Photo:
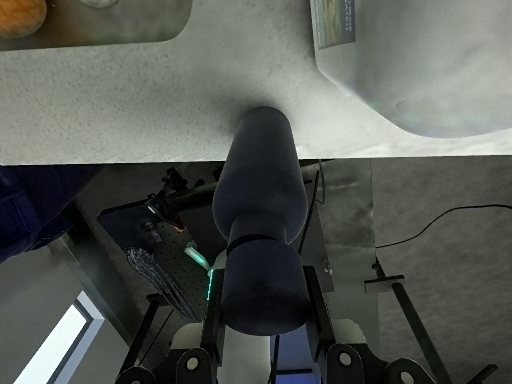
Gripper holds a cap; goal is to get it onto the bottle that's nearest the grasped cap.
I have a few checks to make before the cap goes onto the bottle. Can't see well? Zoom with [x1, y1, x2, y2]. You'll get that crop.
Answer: [210, 200, 350, 340]
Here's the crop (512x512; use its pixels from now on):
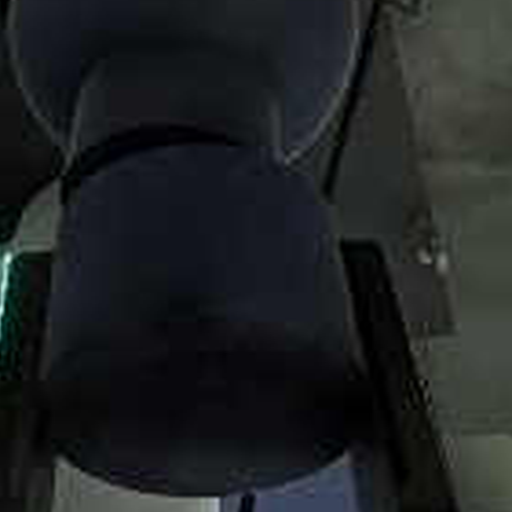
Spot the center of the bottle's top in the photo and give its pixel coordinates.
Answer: (171, 206)
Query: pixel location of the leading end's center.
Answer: (196, 240)
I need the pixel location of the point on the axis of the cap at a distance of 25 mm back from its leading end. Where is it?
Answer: (202, 401)
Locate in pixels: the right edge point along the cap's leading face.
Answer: (335, 241)
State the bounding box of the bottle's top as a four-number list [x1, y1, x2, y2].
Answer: [59, 125, 282, 277]
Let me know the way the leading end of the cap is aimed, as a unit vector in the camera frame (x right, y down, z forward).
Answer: [-0.01, -0.56, 0.83]
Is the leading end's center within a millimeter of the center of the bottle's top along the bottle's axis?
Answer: No
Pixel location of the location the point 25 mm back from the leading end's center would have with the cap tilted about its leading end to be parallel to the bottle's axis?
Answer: (191, 400)
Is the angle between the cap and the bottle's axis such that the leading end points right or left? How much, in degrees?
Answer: Left, 3°
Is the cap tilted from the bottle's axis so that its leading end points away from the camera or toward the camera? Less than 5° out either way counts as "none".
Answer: none
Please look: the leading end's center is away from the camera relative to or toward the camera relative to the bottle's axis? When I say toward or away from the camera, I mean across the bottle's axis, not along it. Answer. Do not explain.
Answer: Toward
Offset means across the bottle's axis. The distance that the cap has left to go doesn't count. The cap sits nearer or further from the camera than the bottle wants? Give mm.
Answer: Nearer, 3.4 mm.
